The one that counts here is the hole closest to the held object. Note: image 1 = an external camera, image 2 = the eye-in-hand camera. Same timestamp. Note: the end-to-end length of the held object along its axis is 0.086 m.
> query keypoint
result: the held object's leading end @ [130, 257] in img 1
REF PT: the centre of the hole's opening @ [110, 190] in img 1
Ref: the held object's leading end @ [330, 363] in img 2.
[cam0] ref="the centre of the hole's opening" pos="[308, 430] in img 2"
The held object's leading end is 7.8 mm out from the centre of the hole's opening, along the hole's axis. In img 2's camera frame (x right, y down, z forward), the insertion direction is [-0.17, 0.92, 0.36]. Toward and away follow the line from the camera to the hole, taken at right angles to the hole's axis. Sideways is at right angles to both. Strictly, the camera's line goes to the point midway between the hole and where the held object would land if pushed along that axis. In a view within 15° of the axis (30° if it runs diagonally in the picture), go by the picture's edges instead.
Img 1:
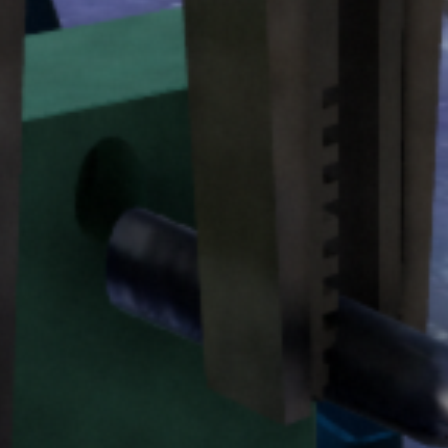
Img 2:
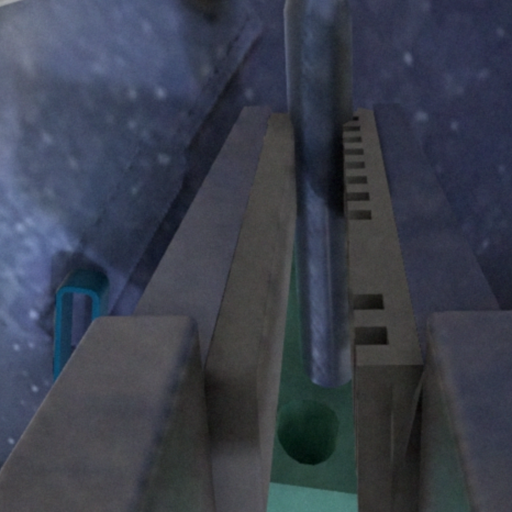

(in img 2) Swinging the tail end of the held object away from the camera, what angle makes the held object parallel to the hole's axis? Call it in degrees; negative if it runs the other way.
+1.7
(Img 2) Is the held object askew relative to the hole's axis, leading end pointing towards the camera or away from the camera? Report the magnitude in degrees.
1.7 degrees away
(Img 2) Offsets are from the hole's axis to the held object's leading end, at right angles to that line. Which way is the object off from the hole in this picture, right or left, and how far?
Right, 1 mm
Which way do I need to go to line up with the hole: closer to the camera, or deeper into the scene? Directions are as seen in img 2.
Closer to the camera.
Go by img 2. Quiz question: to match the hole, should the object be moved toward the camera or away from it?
Toward it
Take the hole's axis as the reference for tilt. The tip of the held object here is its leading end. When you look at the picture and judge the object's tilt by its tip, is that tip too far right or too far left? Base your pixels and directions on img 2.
The tip is too far right.
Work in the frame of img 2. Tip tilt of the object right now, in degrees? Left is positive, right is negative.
-11.4°
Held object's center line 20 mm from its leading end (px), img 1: [250, 310]
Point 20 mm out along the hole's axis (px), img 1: [197, 249]
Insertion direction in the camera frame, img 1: [-0.54, -0.38, 0.75]
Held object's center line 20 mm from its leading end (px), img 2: [326, 235]
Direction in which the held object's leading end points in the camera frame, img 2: [0.03, 0.93, 0.37]
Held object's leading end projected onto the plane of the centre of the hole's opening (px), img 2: [320, 408]
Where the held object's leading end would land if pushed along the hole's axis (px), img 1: [98, 234]
